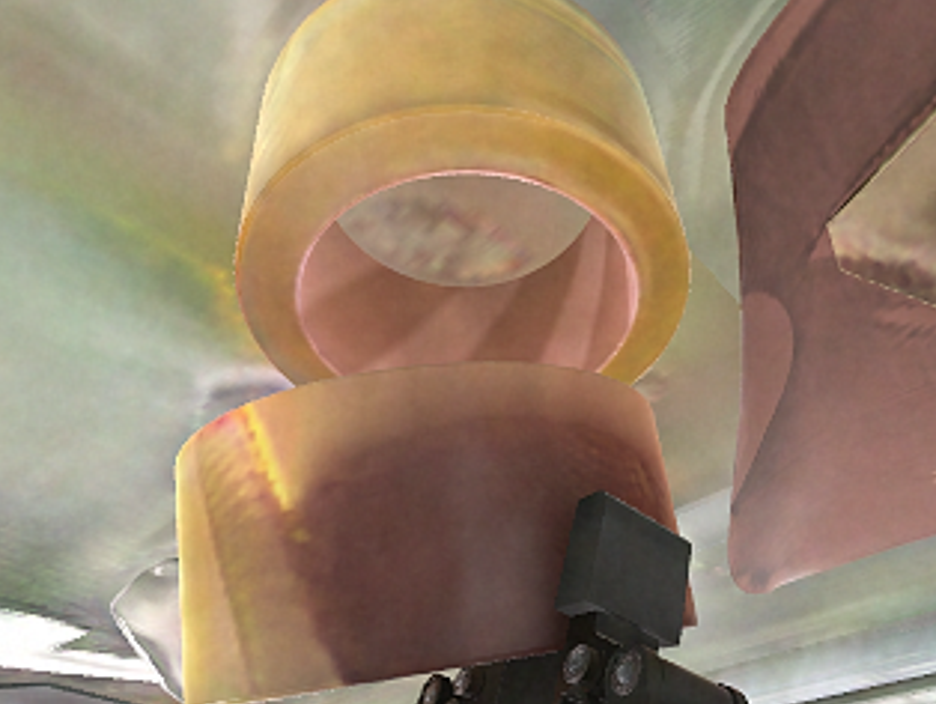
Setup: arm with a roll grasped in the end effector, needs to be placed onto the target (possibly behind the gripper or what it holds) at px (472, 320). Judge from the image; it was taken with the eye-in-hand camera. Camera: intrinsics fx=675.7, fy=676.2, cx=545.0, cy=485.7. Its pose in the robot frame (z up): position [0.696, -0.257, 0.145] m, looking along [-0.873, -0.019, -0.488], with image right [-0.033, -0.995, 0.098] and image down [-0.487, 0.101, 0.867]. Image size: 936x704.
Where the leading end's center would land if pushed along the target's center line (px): (428, 333)
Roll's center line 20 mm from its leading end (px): (441, 547)
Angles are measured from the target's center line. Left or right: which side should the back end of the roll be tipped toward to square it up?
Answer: Left
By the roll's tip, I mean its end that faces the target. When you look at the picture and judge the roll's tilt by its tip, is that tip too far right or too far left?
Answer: The tip is too far left.
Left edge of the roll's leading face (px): (192, 488)
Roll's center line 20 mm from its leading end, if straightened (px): (431, 541)
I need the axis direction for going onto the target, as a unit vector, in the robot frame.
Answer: [0.00, 0.00, -1.00]
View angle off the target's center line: 47°
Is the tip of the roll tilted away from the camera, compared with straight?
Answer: No
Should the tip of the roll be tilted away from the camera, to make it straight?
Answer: Yes
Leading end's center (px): (430, 459)
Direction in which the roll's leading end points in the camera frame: [-0.16, -0.96, 0.23]
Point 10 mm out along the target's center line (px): (474, 352)
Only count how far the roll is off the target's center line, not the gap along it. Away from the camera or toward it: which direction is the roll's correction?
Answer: Toward the camera.
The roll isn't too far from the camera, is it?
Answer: Yes, it is.
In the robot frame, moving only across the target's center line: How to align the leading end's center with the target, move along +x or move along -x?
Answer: +x
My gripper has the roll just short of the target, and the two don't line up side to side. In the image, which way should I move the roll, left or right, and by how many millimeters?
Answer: Right, 11.0 mm
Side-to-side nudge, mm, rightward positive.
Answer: 11.0 mm
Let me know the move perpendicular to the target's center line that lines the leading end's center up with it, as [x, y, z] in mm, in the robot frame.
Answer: [2.9, -11.5, 0.0]
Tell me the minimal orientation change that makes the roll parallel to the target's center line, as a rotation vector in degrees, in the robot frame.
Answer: [-4, 16, 0]
